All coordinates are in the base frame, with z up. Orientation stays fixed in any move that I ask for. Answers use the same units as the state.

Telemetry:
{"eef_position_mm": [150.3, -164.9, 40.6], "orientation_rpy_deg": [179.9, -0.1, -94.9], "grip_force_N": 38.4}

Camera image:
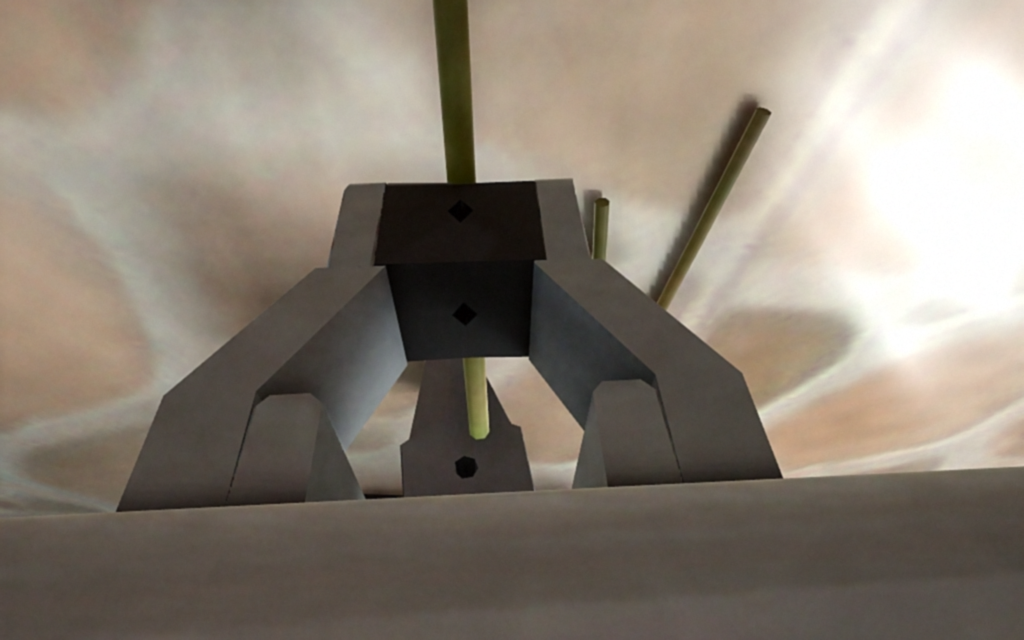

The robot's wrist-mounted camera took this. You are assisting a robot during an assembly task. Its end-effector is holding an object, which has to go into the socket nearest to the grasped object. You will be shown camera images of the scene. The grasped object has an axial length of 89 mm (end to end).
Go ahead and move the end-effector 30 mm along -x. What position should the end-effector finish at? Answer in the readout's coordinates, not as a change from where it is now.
[120.3, -164.9, 40.6]
